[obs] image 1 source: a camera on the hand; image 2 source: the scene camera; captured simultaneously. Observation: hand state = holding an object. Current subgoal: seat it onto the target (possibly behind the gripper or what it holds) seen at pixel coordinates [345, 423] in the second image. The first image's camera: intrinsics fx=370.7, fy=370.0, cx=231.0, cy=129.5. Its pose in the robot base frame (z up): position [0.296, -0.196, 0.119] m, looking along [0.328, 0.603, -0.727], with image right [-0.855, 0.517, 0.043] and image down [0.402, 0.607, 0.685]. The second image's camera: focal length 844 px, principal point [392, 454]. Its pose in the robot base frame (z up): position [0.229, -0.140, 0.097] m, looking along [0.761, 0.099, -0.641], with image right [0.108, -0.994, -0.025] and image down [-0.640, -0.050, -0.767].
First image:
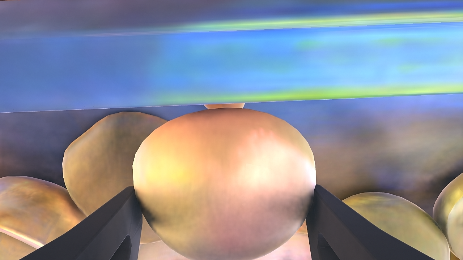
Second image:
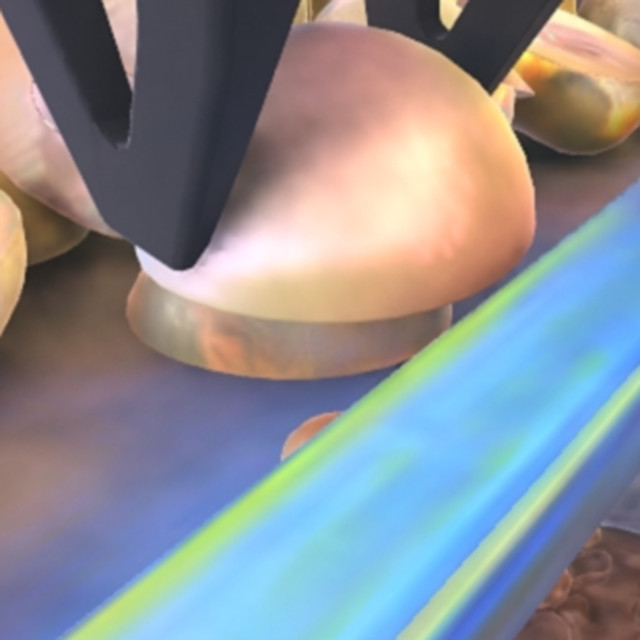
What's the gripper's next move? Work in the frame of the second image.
It's lined up and straight, so push it straight on.

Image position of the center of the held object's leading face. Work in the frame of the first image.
[225, 175]

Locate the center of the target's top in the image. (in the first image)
[221, 104]

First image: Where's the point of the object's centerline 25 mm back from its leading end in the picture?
[227, 249]

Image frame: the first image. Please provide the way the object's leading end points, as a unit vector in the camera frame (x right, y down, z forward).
[-0.03, -0.69, 0.72]

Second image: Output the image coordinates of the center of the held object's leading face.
[336, 226]

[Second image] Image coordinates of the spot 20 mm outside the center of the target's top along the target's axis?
[337, 322]

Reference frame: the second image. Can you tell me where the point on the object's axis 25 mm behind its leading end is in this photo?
[324, 35]

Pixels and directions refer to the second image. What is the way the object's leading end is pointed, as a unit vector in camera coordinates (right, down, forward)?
[0.02, 0.78, 0.63]

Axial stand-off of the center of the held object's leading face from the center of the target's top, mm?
36 mm

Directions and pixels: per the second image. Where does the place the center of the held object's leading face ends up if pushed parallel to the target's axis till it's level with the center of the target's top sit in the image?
[351, 427]

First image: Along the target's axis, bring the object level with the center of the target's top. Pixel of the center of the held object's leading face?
[222, 101]
